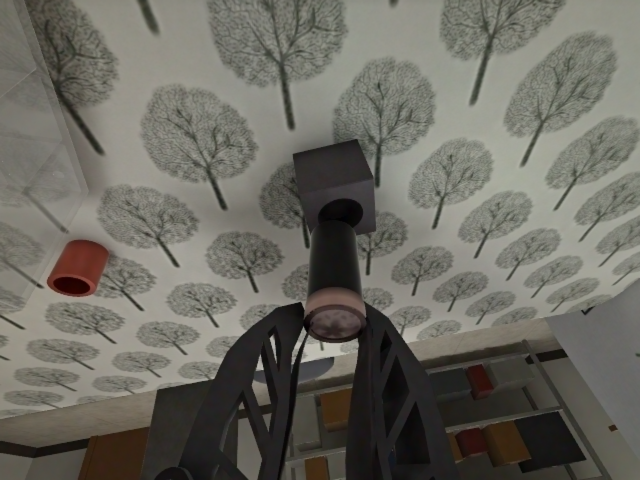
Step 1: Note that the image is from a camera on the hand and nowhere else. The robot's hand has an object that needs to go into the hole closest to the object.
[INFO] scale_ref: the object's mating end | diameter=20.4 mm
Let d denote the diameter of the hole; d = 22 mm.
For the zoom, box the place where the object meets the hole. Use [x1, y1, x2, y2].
[200, 140, 450, 390]
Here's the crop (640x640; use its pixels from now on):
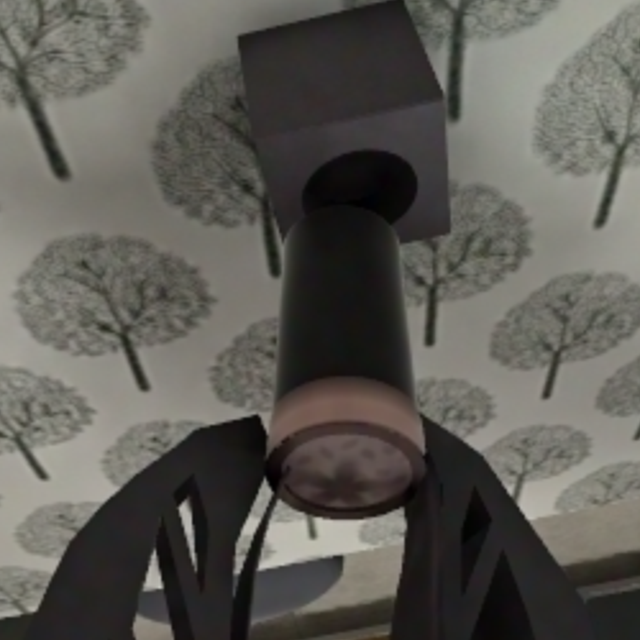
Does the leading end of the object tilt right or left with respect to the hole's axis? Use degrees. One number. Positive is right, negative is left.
7
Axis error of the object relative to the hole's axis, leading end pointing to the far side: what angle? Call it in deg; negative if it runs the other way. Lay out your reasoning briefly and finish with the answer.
Leading end at (341, 252)
30 mm back along its center line: (344, 382)
If it were straight, that would be at (375, 399)
The difference has a component of 19.3 px to the near side
At about 3.61 px/mm, that's 19.3 / 3.61 = 5.3 mm
Its back end leans asin(5.3 / 30) = 10° that way, so its leading end points to the far side
Answer: 10
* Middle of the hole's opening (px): (359, 195)
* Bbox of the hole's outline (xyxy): [301, 149, 417, 236]
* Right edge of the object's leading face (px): (399, 242)
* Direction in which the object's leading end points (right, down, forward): [0.02, -0.63, 0.77]
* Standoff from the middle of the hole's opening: 13.6 mm
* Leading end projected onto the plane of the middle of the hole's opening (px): (328, 199)
